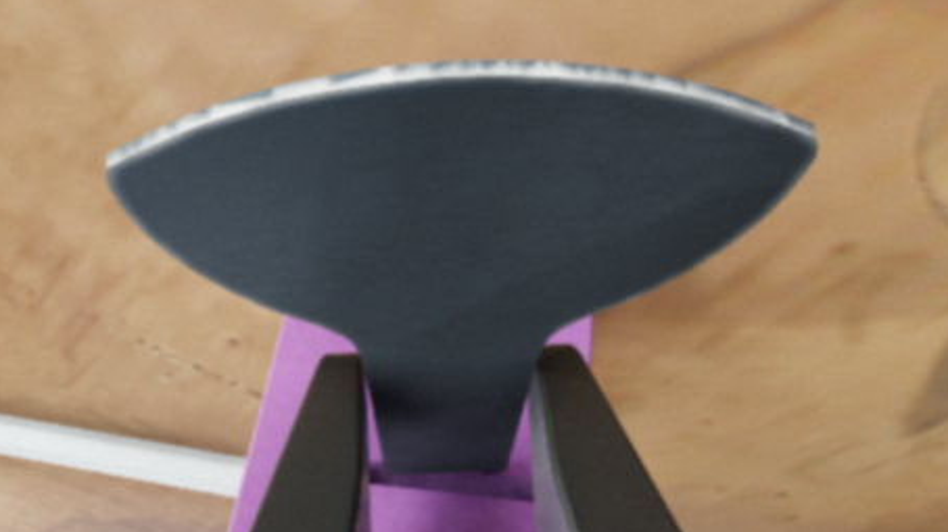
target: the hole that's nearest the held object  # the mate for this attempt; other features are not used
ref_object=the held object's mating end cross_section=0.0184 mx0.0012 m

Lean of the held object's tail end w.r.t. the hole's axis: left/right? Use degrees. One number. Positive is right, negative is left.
0.8
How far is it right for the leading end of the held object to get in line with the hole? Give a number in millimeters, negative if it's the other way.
0.4
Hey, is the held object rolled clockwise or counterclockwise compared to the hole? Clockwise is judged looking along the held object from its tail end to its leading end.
Counterclockwise
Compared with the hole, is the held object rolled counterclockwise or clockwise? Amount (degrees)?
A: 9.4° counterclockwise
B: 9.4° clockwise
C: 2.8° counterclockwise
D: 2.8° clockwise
A
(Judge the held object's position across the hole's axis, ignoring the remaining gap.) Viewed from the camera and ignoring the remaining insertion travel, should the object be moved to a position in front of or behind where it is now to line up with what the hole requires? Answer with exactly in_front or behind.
in_front
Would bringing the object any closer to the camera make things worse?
No
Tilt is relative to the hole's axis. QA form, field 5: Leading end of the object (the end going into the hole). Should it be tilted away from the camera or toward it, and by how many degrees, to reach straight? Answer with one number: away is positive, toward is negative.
-12.3°
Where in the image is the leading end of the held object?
[445, 468]
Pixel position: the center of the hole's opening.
[449, 480]
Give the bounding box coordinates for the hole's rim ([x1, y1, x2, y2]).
[359, 459, 539, 502]
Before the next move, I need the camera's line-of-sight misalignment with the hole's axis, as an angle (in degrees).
31.0
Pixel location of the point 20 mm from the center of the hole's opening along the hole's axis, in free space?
[449, 378]
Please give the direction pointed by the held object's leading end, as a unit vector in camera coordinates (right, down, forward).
[0.05, 0.46, 0.89]
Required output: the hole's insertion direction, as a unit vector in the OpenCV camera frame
[0.06, 0.64, 0.77]
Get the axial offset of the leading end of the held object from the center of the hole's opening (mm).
0.2
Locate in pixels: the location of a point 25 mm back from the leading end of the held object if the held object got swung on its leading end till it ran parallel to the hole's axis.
[445, 334]
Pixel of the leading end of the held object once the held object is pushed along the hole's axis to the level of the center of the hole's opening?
[445, 469]
